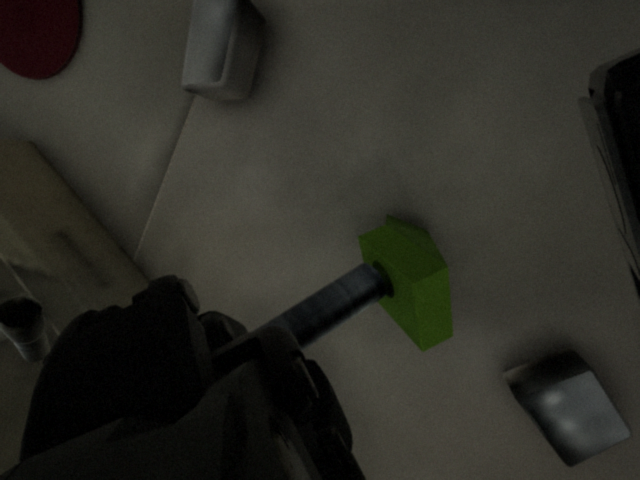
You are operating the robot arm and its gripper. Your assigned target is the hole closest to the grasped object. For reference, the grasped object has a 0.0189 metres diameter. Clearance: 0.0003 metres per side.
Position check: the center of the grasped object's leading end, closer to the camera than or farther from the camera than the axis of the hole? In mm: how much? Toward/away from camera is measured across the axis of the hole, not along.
closer, 2.2 mm
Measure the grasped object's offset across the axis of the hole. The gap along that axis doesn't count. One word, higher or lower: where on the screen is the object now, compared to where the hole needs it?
higher
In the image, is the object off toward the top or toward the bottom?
Top
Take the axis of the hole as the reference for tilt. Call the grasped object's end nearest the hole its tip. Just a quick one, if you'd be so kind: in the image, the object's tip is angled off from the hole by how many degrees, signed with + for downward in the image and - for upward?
-7°
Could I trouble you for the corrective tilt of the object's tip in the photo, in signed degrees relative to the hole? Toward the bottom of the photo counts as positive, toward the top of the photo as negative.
+7°
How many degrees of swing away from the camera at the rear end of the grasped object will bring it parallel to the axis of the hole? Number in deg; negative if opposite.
7
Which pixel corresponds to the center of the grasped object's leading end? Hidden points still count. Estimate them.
[376, 277]
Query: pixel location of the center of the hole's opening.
[382, 279]
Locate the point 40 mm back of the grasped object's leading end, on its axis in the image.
[305, 322]
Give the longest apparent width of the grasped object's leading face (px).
37 px
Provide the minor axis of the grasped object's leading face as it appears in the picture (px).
15 px
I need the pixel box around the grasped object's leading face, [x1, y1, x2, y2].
[364, 261, 388, 294]
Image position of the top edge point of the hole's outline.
[373, 260]
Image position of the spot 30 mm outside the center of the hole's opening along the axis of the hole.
[327, 305]
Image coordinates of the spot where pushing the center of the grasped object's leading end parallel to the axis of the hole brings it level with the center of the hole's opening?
[382, 274]
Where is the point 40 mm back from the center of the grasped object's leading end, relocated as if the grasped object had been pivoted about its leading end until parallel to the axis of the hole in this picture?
[299, 313]
